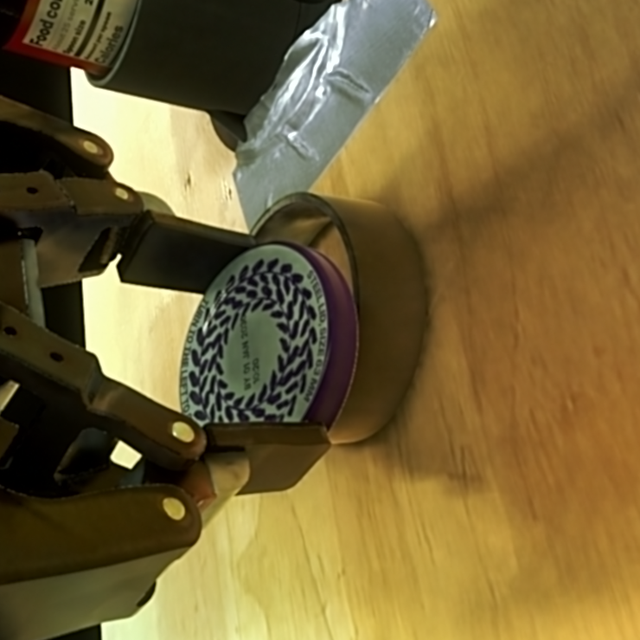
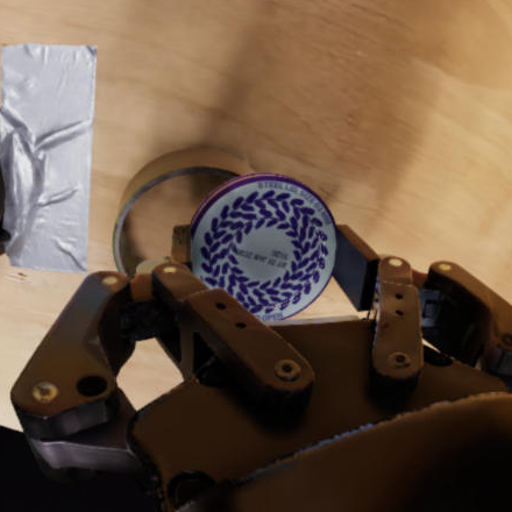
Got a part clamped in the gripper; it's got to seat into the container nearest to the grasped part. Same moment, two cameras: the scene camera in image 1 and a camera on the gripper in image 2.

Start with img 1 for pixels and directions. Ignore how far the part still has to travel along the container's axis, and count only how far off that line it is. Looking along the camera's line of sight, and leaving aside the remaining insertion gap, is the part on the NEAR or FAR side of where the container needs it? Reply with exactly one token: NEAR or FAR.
NEAR
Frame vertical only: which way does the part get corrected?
Toward the top
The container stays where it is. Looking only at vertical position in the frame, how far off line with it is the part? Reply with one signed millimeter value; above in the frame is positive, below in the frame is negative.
-12 mm
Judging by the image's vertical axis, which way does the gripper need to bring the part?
Up
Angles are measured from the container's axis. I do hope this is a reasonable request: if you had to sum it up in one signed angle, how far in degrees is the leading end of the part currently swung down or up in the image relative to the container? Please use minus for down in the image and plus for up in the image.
-9°
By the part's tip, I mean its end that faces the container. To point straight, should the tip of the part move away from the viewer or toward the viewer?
toward
